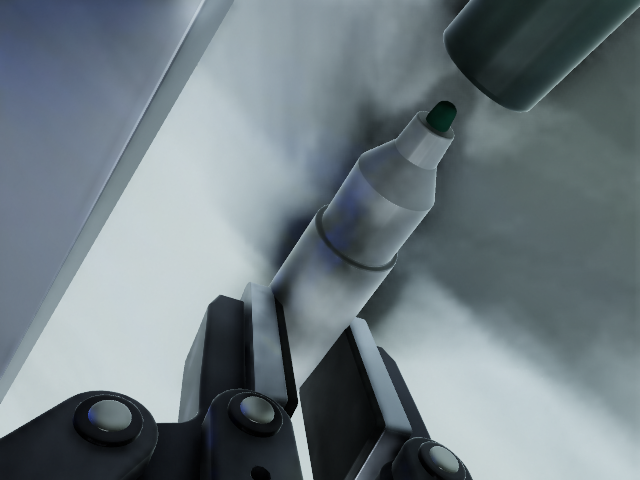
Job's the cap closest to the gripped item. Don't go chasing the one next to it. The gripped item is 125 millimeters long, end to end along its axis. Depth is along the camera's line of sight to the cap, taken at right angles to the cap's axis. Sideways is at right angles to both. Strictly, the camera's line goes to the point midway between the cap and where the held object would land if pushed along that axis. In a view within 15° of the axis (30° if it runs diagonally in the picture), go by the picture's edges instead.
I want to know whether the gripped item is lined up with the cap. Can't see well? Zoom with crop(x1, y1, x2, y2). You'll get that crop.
crop(290, 0, 590, 300)
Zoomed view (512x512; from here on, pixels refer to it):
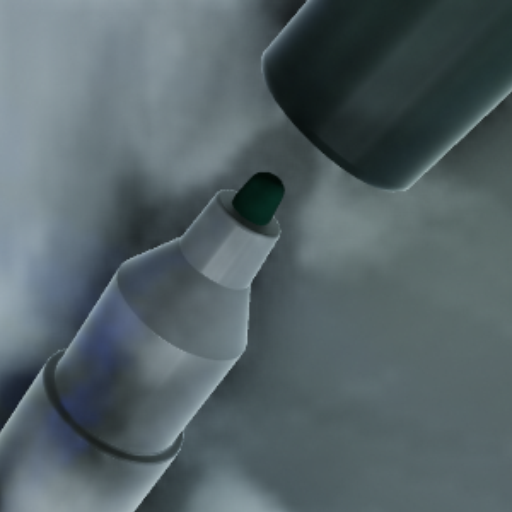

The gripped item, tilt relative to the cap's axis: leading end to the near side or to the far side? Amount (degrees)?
far side, 1°

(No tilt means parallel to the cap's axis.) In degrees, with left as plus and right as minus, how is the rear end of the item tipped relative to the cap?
-8°

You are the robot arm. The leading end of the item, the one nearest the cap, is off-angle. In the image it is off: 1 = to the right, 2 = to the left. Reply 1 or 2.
2

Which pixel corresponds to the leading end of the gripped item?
[274, 177]

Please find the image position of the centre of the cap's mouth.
[334, 122]

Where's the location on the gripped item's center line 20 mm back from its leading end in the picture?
[162, 335]

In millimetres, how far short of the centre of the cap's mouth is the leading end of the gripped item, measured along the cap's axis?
7.0 mm

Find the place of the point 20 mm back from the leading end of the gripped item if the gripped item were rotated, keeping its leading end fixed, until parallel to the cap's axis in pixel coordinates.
[143, 316]
